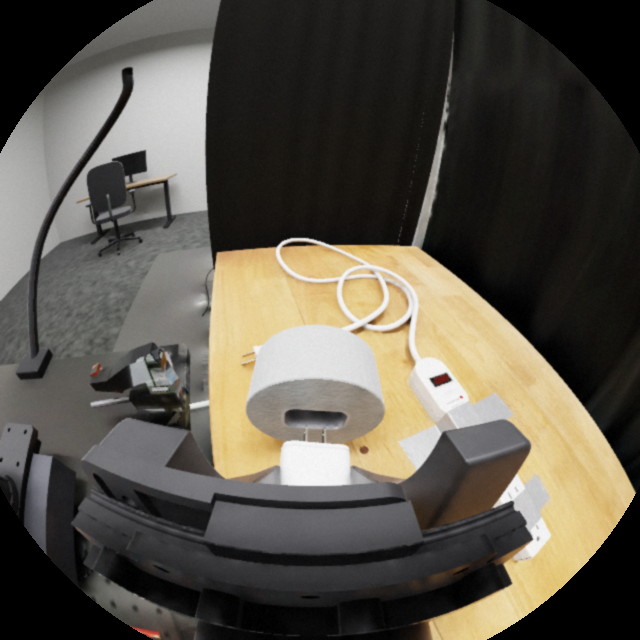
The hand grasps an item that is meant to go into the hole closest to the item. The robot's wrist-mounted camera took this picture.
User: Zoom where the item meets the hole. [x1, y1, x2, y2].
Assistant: [270, 380, 400, 510]
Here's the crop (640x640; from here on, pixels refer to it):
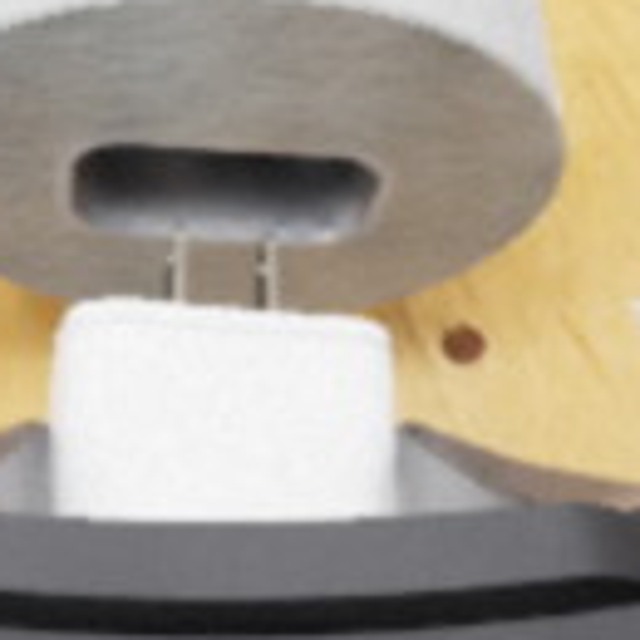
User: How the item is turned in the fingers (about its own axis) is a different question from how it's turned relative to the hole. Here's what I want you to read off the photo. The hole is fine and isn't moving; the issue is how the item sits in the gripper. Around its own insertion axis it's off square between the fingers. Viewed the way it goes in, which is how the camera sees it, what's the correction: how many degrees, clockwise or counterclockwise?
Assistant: 13 degrees counterclockwise
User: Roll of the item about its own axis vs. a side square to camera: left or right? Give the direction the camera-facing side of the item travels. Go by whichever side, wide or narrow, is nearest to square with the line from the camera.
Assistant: Right
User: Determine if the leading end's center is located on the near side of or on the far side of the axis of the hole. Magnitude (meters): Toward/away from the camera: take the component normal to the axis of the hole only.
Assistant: 0.0078 m to the near side
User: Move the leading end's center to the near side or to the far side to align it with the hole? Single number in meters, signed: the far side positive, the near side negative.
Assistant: +0.0078
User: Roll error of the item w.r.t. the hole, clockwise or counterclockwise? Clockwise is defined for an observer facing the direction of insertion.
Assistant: Clockwise
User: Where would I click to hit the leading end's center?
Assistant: (221, 236)
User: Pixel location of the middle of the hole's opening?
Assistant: (222, 198)
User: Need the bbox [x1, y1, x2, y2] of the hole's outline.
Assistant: [70, 143, 378, 243]
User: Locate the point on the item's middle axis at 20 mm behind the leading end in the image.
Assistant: (220, 370)
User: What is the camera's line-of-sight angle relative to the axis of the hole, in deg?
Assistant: 62
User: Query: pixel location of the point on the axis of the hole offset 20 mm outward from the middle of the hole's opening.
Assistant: (221, 319)
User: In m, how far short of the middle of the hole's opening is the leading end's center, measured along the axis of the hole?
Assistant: 0.0104 m
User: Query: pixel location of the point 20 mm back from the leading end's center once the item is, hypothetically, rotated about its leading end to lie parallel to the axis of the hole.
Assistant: (220, 368)
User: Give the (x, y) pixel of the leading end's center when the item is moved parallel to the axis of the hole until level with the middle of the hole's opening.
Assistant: (222, 172)
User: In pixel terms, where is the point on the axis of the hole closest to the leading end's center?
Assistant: (221, 260)
